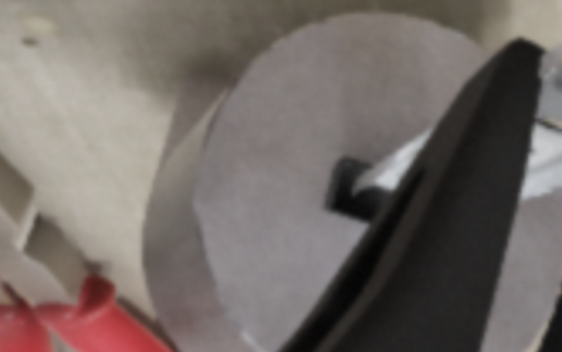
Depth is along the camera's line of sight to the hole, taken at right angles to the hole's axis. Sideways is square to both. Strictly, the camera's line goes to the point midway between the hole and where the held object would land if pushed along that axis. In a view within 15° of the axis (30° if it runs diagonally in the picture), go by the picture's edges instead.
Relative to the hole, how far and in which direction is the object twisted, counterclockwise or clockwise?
It's twisted 4° clockwise.
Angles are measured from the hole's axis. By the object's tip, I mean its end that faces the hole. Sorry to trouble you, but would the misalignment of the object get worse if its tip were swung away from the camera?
Yes
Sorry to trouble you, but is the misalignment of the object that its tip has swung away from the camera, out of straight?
Yes
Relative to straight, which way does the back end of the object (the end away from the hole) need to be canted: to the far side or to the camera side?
Far side
